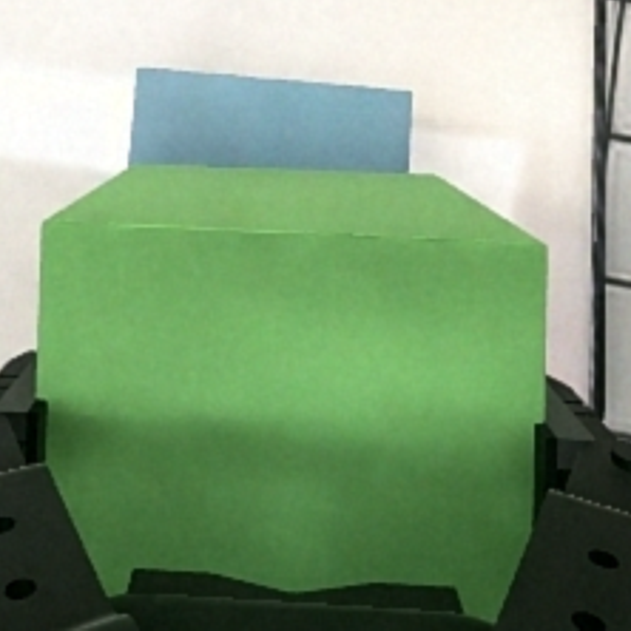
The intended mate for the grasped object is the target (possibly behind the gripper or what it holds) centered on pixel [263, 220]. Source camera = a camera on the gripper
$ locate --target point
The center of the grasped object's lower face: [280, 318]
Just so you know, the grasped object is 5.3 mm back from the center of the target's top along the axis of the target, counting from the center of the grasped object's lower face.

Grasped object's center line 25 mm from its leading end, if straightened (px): [281, 345]

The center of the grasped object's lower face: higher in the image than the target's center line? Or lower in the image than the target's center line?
Lower

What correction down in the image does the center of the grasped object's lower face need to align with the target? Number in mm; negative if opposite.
-21.9

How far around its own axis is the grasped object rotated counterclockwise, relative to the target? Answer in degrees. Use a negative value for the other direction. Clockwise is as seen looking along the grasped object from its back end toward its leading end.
3.1
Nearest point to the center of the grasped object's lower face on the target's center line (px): [262, 222]

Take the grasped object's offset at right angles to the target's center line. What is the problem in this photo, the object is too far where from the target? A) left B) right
B

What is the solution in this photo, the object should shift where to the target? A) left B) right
A
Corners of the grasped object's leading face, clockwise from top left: [132, 163], [437, 173], [430, 477], [124, 461]
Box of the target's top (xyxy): [104, 64, 417, 387]
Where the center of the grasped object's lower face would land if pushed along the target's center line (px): [279, 313]

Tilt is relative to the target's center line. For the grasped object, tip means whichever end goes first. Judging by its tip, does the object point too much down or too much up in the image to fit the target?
up
